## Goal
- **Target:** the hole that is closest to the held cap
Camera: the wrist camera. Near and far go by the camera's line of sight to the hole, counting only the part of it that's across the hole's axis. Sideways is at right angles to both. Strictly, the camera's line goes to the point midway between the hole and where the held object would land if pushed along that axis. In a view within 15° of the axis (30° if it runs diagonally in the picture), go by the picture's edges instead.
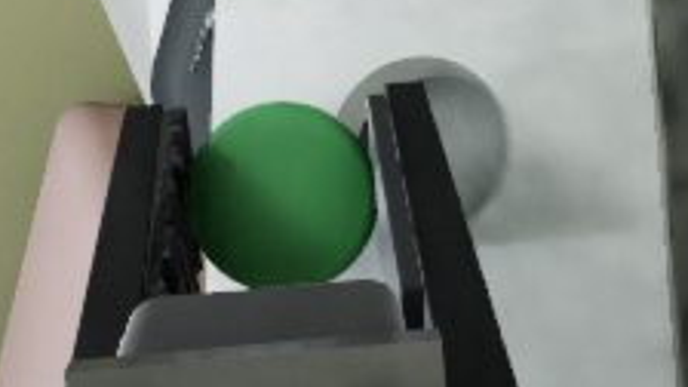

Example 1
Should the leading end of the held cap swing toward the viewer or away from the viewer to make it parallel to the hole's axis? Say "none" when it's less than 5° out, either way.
Toward

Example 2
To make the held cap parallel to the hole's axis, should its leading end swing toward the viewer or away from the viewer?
Toward

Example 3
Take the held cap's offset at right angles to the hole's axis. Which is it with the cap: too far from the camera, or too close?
Too far from the camera, 14.9 mm.

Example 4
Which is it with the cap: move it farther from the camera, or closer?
Move it closer to the camera, 14.9 mm.

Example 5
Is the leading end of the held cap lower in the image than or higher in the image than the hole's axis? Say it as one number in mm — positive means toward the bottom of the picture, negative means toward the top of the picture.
+18.7

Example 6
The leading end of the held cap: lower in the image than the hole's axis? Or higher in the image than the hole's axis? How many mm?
Lower, 18.7 mm

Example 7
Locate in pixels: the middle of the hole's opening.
[416, 144]

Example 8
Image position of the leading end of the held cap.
[287, 186]

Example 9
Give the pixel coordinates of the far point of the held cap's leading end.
[212, 146]

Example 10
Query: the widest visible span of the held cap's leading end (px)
170 px

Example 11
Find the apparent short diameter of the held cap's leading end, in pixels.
168 px

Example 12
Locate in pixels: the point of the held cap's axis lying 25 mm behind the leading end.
[282, 198]

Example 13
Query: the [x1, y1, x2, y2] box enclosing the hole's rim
[329, 56, 508, 237]

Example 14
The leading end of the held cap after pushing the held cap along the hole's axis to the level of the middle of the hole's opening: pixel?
[307, 194]

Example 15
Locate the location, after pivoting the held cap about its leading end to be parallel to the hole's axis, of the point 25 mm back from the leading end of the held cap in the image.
[231, 162]
